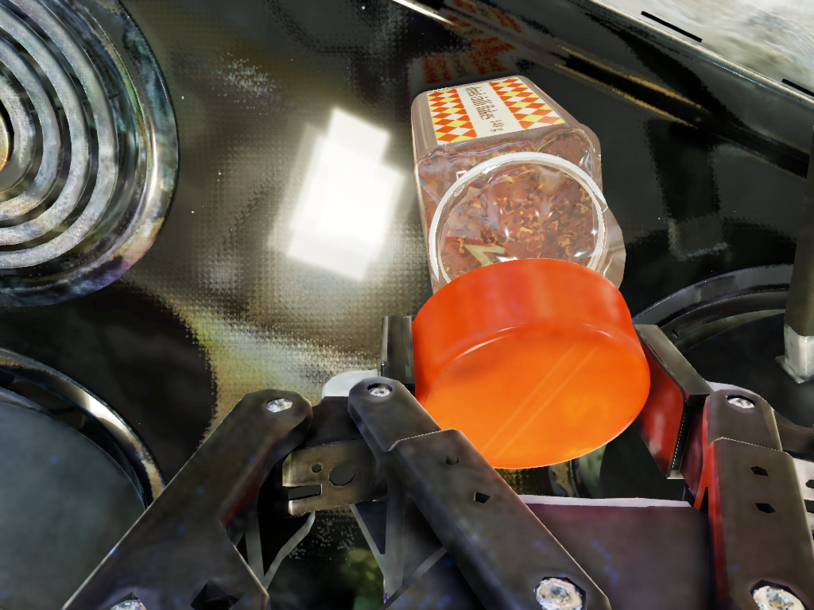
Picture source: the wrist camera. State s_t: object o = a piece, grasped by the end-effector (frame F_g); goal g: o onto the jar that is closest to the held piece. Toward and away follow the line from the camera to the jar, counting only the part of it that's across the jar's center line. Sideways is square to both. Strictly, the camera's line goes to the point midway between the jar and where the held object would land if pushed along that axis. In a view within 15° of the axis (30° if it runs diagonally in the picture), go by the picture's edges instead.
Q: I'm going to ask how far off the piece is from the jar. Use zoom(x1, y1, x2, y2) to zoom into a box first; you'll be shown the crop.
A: zoom(290, 90, 750, 550)
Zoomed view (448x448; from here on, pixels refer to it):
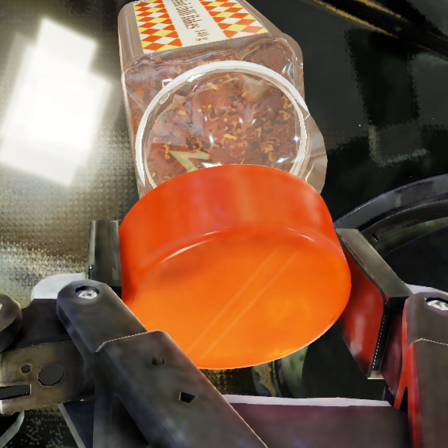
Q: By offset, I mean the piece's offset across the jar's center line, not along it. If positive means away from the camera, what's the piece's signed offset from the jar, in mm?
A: +9.4 mm
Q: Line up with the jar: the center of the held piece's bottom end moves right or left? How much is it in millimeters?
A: right, 10.0 mm
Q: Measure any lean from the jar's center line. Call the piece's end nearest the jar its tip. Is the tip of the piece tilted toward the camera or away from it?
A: toward
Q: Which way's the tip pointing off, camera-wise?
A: Toward the camera.
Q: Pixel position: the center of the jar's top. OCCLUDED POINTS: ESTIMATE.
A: (236, 176)
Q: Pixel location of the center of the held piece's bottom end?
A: (221, 244)
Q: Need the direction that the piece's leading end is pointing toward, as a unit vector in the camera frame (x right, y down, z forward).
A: [-0.03, -0.69, 0.73]
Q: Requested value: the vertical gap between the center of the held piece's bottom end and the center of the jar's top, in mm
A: 15.9 mm
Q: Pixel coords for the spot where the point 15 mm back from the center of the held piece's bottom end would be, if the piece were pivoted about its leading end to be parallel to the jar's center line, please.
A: (230, 275)
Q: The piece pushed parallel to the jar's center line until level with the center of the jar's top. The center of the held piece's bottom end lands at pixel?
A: (212, 215)
